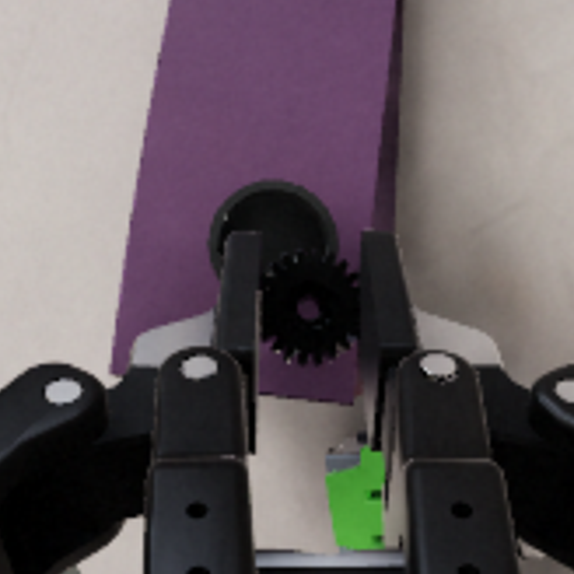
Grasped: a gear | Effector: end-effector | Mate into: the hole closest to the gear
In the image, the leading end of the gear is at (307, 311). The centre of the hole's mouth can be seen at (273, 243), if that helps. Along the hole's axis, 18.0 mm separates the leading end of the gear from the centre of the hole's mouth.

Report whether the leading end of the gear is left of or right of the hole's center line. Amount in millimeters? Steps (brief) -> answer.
Leading end at (307, 311), hole at (273, 243)
Gap along the axis ≈ 18.0 mm
Pushed straight in, it lands at (300, 317)
Its miss has a component of 28.2 px right
Scale that way ≈ 4.53 px/mm
Offset = 28.2 / 4.53 = 6.2 mm
So: 6.2 mm right
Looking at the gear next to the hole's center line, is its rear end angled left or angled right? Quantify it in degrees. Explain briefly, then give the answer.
Leading end at (307, 311)
10 mm back along its center line: (309, 306)
If it were straight, that would be at (311, 308)
The difference has a component of 2.4 px left
At about 5.31 px/mm, that's 2.4 / 5.31 = 0.5 mm
Its rear end leans asin(0.5 / 10) = 3° that way, so its leading end points right
So: 3 degrees left
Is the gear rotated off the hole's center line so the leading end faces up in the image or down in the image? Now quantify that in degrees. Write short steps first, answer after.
Leading end at (307, 311)
10 mm back along its center line: (309, 306)
If it were straight, that would be at (311, 308)
The difference has a component of 2.0 px up in the image
At about 5.31 px/mm, that's 2.0 / 5.31 = 0.4 mm
Its rear end leans asin(0.4 / 10) = 2° that way, so its leading end points down in the image
So: 2 degrees down
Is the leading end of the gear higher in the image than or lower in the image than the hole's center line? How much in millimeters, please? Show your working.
Leading end at (307, 311), hole at (273, 243)
Gap along the axis ≈ 18.0 mm
Pushed straight in, it lands at (300, 317)
Its miss has a component of 72.9 px down in the image
Scale that way ≈ 4.52 px/mm
Offset = 72.9 / 4.52 = 16.1 mm
So: 16.1 mm lower
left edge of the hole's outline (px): (217, 242)
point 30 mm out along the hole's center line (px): (280, 220)
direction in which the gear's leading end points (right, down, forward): [-0.12, 0.20, 0.97]
